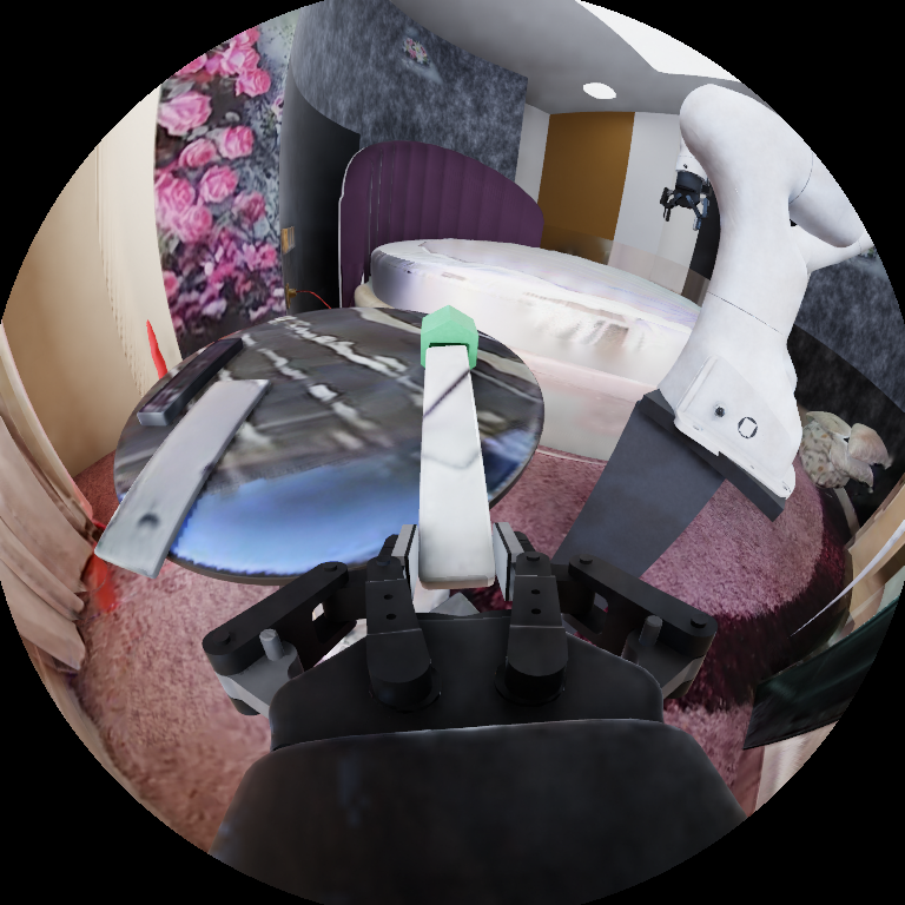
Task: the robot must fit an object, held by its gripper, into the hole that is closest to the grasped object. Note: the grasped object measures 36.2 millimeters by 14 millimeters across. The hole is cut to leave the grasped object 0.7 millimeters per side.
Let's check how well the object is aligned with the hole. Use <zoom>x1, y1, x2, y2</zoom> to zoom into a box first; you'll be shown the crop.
<zoom>380, 330, 510, 460</zoom>
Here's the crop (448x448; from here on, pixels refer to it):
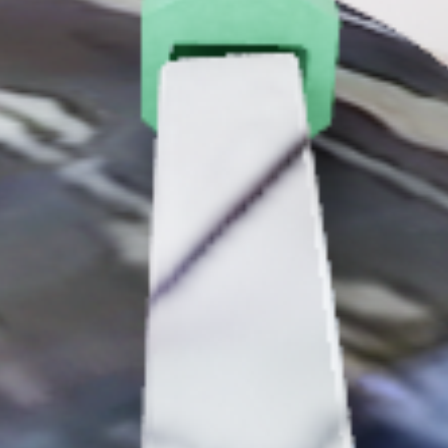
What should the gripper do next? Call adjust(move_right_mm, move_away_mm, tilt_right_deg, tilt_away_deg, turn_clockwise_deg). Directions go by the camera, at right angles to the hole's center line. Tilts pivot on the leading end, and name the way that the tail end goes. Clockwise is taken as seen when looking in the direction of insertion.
adjust(2.4, 0.1, 0, -5, 6)
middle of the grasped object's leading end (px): (230, 75)
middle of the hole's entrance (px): (238, 70)
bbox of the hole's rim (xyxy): [169, 43, 309, 97]
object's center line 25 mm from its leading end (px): (232, 124)
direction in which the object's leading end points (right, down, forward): [-0.04, -0.73, 0.68]
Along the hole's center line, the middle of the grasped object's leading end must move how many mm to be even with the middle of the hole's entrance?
Hard to tell at this size: probably 0 to 22 mm. A closer look would settle it.
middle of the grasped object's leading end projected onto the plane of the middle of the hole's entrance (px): (229, 70)
